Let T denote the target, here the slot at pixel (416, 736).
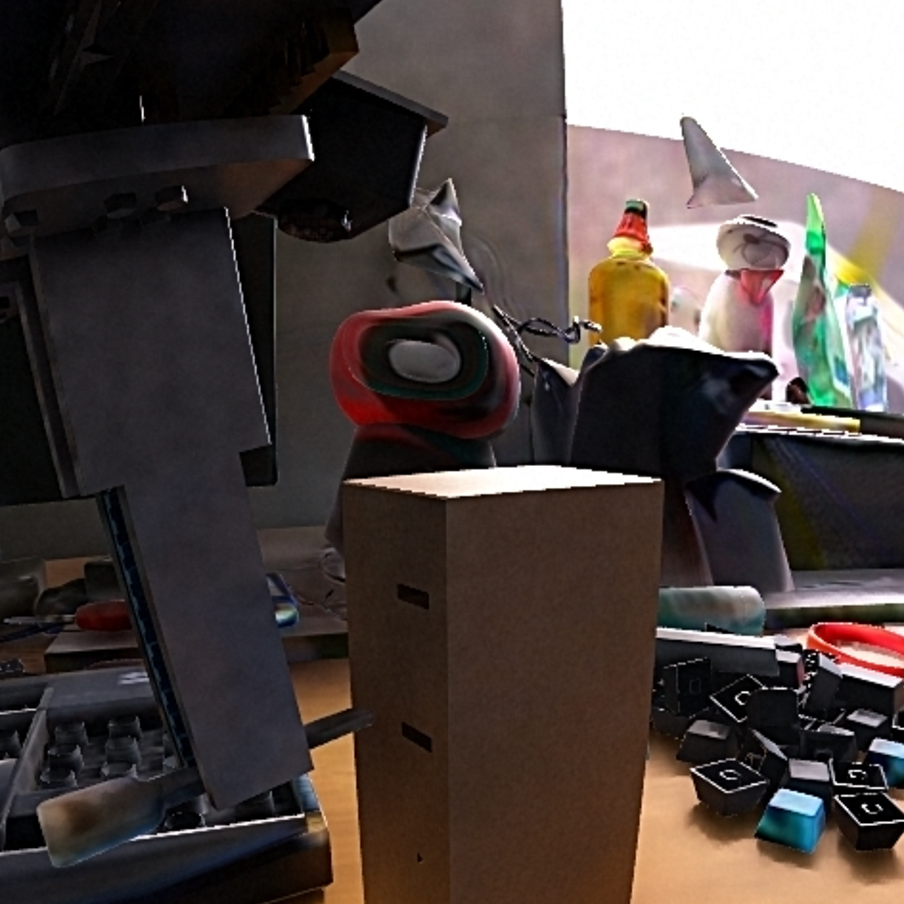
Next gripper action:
Swing the grasped workpiece's rear end 6° toward the top of the picture, pivoting on its leading end. Turn it 5° clockwise, as seen from its rear end. Move the grasped workpiece 6.1 mm toward the bottom of the picture and 7.0 mm to the near side. Then slide it straight in.
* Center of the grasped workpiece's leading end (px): (369, 713)
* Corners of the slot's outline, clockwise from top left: (401, 720), (431, 738), (431, 753), (401, 735)
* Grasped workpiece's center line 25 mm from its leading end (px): (241, 761)
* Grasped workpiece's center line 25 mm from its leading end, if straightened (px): (237, 747)
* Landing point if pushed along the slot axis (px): (388, 708)
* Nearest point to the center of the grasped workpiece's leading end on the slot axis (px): (396, 742)
